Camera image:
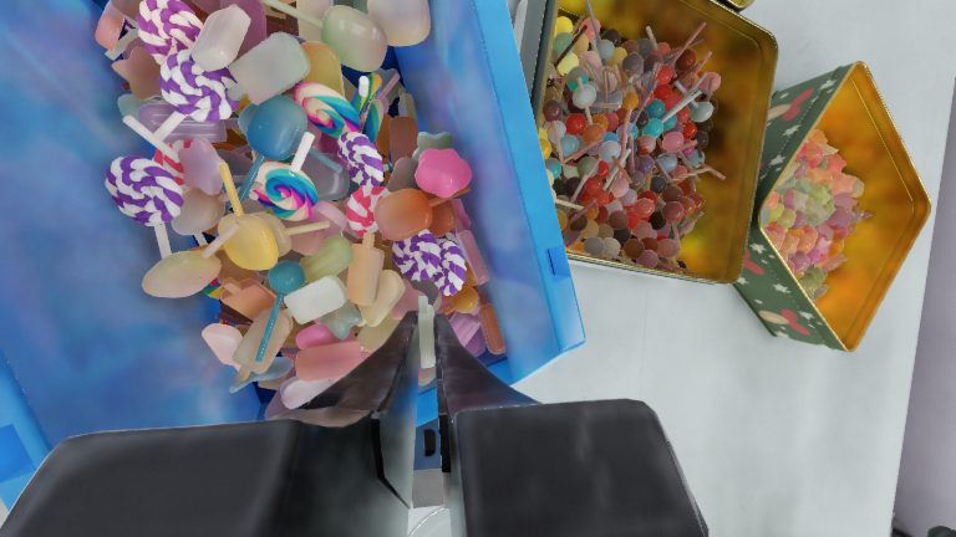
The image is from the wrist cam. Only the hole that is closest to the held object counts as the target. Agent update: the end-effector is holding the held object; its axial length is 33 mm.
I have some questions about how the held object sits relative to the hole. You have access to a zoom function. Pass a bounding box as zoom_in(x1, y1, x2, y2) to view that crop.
zoom_in(290, 260, 540, 510)
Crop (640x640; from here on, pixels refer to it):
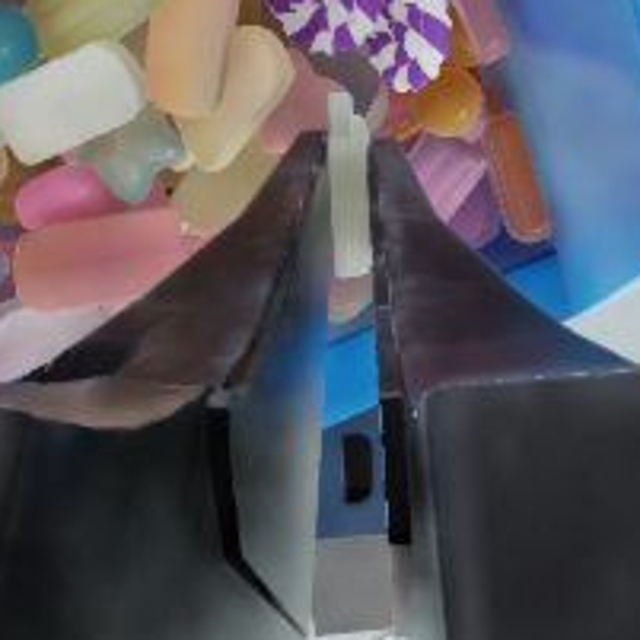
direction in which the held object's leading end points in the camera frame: [-0.02, 0.92, 0.39]
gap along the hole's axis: 58.0 mm
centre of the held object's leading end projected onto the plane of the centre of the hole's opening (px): (364, 461)
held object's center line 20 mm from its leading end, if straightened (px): (349, 174)
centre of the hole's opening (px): (357, 467)

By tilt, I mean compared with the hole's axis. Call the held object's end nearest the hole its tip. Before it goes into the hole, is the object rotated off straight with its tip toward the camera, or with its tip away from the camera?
It's rotated with its tip toward the camera.

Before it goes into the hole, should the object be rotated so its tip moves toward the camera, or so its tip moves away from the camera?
It should be rotated so its tip moves away from the camera.
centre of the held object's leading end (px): (354, 262)
